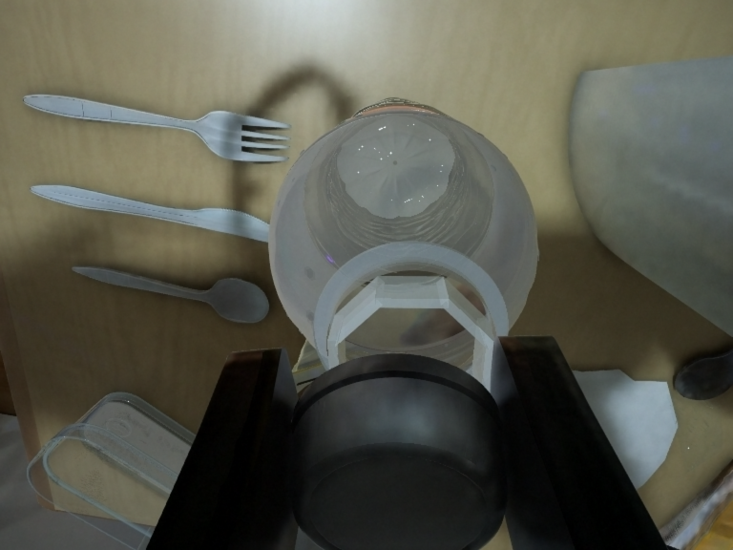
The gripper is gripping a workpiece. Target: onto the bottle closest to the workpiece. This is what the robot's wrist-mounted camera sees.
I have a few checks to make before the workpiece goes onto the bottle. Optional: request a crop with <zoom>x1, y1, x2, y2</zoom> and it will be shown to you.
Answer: <zoom>220, 160, 570, 510</zoom>
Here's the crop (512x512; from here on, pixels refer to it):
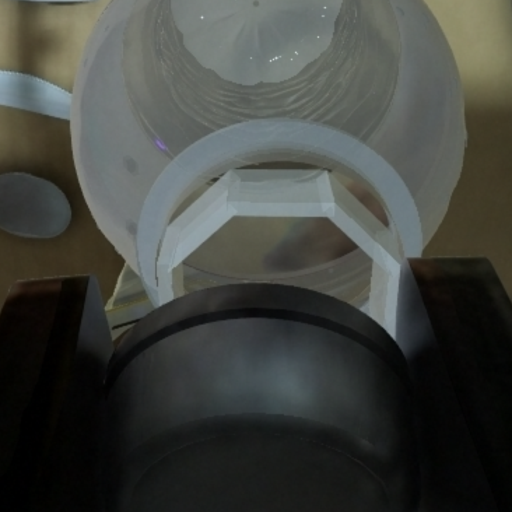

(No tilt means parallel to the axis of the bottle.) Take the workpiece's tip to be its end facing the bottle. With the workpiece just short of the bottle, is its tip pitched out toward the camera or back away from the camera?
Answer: Out toward the camera

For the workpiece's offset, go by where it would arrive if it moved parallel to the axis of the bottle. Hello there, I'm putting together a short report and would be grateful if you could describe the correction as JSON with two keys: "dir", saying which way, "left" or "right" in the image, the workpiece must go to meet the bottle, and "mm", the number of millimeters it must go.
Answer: {"dir": "right", "mm": 2.4}

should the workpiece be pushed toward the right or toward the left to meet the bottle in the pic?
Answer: toward the right

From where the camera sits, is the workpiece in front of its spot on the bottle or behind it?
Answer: behind

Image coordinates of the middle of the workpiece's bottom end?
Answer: [256, 403]

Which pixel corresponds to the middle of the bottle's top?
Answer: [278, 310]

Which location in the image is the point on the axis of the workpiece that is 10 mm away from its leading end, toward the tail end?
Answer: [257, 504]

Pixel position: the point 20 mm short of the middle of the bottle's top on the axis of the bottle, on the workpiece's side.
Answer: [290, 501]

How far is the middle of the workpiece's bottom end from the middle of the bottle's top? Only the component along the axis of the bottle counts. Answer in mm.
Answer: 3.4 mm

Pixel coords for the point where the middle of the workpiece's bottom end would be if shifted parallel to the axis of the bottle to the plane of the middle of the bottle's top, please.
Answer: [256, 378]

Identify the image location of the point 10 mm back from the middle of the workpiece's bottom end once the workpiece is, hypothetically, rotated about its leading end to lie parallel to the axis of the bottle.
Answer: [256, 497]
